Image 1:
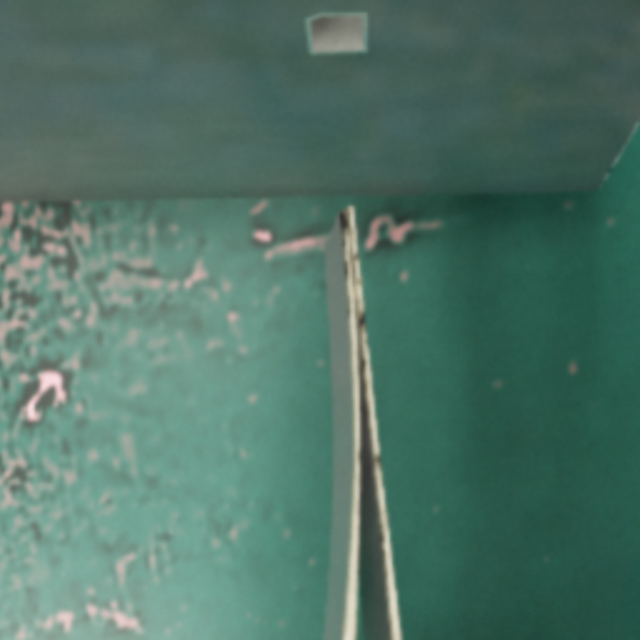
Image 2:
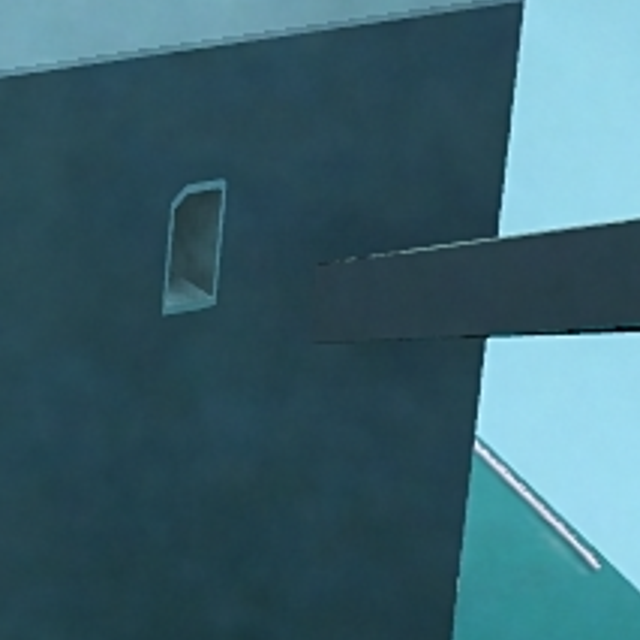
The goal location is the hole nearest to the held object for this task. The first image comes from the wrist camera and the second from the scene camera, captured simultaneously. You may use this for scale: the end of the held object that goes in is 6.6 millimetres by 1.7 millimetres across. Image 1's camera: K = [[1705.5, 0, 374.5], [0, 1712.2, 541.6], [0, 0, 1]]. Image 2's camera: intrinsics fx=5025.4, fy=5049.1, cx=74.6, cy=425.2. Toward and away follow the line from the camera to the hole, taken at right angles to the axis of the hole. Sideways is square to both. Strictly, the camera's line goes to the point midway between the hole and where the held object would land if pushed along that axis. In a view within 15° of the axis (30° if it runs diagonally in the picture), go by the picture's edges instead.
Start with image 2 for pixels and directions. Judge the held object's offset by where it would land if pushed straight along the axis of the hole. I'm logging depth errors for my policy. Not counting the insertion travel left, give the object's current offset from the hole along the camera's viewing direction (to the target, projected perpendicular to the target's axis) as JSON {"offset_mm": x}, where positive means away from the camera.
{"offset_mm": -1}

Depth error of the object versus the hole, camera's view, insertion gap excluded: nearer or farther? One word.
nearer

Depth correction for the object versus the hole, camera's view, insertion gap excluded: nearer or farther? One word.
farther

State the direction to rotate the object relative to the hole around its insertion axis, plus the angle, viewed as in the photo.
counterclockwise, 15°

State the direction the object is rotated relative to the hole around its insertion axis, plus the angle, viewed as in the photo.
clockwise, 15°

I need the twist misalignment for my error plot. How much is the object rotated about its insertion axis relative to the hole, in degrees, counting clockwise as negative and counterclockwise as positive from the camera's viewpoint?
-15°

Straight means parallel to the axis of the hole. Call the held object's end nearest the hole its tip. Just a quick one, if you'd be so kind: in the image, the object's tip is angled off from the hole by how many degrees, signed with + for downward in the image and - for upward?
+19°

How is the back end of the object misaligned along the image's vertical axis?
Tilted up

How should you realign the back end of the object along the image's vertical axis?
Tilt it down

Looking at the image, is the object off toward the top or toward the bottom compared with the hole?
It's off toward the top of the image.

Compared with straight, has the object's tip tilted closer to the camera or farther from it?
Farther from the camera.

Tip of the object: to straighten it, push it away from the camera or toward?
Toward
